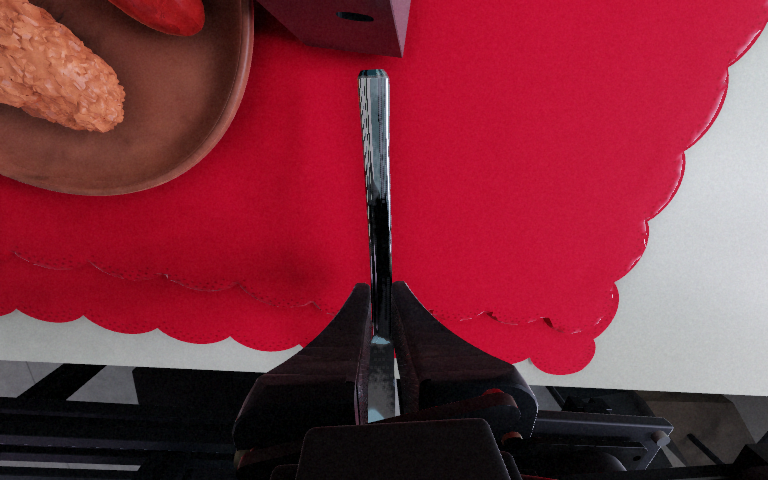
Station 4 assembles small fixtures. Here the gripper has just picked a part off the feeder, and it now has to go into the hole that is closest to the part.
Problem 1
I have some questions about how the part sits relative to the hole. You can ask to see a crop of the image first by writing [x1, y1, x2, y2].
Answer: [270, 0, 470, 200]
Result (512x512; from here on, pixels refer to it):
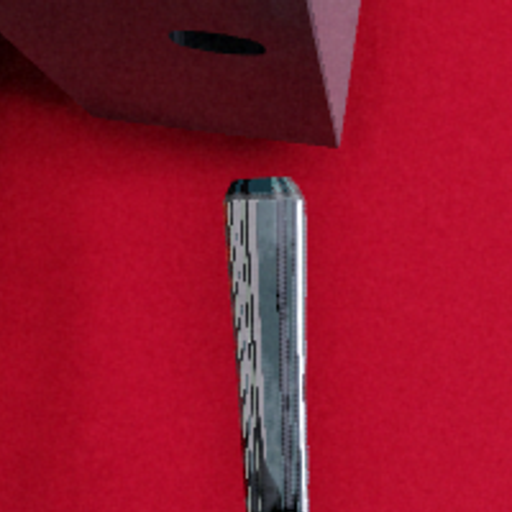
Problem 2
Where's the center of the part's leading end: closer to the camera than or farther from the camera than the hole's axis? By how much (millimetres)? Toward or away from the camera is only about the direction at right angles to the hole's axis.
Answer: 1.4 mm farther
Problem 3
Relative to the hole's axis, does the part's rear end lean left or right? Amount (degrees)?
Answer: 10° right
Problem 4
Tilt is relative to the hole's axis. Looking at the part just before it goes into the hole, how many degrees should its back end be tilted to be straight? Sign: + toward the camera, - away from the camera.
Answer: +3°
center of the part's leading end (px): [263, 179]
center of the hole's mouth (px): [217, 43]
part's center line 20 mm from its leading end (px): [268, 349]
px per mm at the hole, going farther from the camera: 3.6
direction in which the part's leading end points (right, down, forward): [-0.02, -0.92, -0.39]
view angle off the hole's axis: 71°
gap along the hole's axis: 12.5 mm
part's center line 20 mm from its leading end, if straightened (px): [243, 348]
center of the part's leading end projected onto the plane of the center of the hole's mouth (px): [276, 61]
